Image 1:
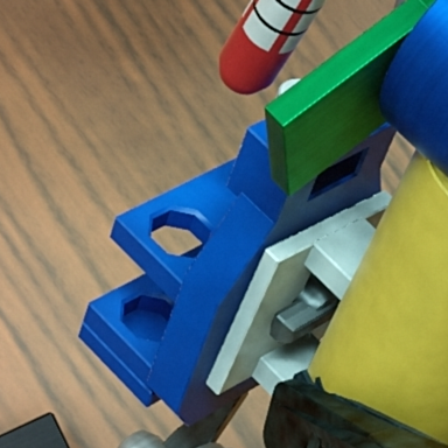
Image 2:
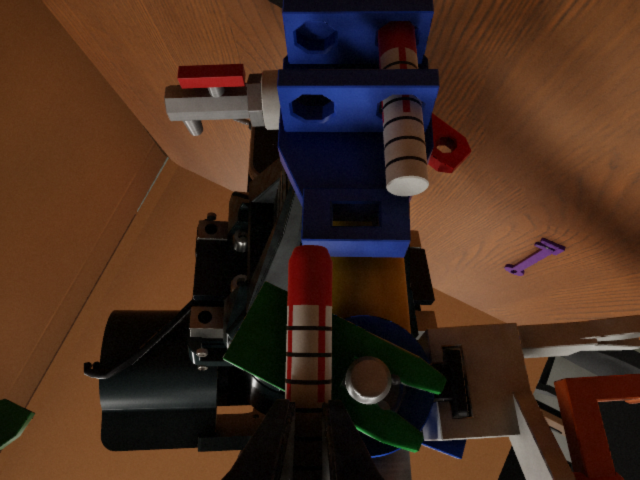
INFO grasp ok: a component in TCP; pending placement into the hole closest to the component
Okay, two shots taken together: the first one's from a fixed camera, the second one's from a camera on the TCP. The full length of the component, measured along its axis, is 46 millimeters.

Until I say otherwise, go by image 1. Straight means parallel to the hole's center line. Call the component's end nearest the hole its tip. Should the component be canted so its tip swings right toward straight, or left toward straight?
Right
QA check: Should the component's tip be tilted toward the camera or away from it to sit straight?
The tip should be tilted 6° toward the camera.
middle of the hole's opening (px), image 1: [182, 231]
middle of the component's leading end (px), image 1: [239, 77]
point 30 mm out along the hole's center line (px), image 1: [232, 96]
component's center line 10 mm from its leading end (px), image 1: [265, 36]
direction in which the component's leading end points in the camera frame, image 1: [-0.40, 0.52, 0.75]
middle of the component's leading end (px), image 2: [310, 247]
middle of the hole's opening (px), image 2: [313, 109]
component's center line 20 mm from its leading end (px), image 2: [309, 347]
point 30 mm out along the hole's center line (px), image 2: [310, 229]
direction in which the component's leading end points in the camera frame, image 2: [0.01, -0.98, 0.19]
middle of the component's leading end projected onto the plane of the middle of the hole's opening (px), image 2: [313, 109]
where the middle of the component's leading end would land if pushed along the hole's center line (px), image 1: [182, 231]
